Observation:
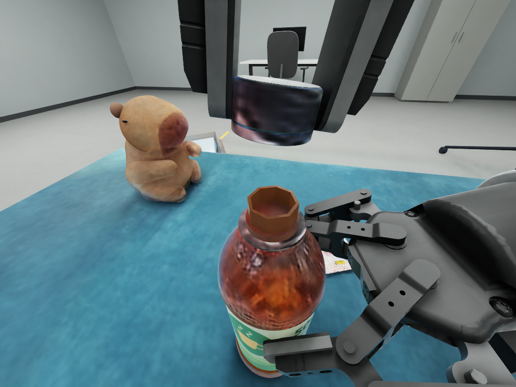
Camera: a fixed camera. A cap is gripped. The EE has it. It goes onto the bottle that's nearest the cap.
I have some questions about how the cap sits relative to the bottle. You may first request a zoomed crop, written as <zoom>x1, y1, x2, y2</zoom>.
<zoom>190, 50, 390, 250</zoom>
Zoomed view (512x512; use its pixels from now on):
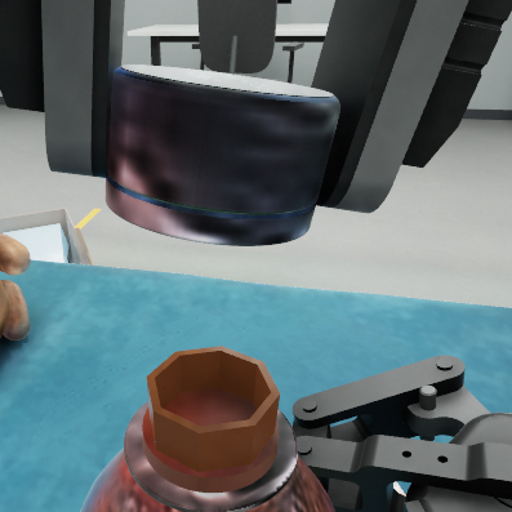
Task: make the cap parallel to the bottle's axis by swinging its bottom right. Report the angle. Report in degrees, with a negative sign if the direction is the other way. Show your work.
Bottom at (207, 208)
10 mm back along its center line: (219, 130)
If it were straight, that would be at (209, 130)
The difference has a component of 9.5 px right
At about 7.84 px/mm, that's 9.5 / 7.84 = 1.2 mm
Its upper end leans asin(1.2 / 10) = 7° that way, so its bottom points left
Answer: 7
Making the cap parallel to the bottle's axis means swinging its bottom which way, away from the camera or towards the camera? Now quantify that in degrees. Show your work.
If it were straight, the cap would be seen about 70° from end-on
It's seen about 74° from end-on
Its upper end leans 74 - 70 = 4° away from the camera, so its bottom points towards the camera
Answer: Away, 4 degrees
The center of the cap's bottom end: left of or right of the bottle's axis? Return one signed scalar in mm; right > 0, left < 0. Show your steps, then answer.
Bottom at (207, 208), bottle at (211, 384)
Gap along the axis ≈ 29.6 mm
Pushed straight on, it lands at (203, 372)
Its miss has a component of 8.2 px left
Scale that way ≈ 5.69 px/mm
Offset = 8.2 / 5.69 = 1.4 mm
Answer: -1.4
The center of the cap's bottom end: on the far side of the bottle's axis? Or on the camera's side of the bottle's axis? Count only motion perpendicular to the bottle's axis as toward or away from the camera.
Far side
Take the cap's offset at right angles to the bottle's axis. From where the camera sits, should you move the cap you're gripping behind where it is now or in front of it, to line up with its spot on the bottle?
In front
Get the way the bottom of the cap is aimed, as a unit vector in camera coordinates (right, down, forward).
[-0.11, 0.81, 0.57]
